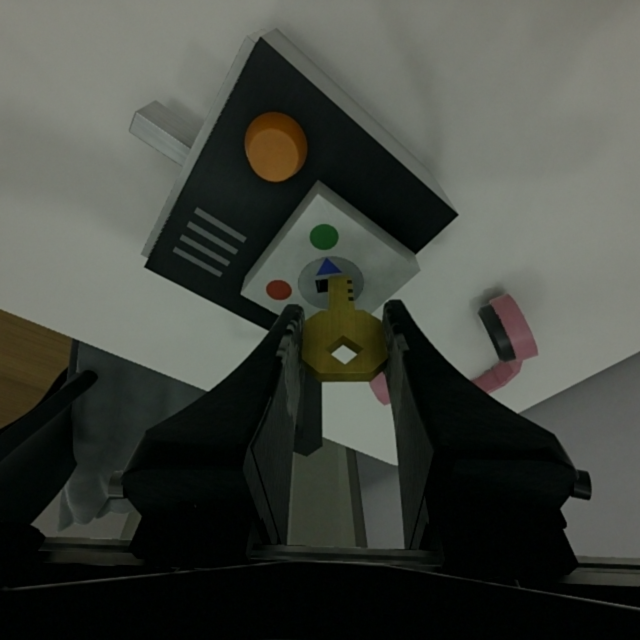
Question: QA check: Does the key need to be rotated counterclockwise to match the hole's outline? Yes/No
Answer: Yes
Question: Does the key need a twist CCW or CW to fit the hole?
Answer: It needs a 7° twist CCW.
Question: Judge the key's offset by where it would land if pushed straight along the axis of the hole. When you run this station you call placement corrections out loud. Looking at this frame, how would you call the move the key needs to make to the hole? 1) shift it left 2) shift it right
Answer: 1
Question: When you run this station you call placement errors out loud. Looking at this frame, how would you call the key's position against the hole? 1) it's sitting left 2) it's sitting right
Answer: 2
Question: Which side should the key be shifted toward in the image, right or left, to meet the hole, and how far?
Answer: Left, 4 mm
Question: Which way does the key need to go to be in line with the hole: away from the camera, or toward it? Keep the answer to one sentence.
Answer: It needs to go away from the camera.
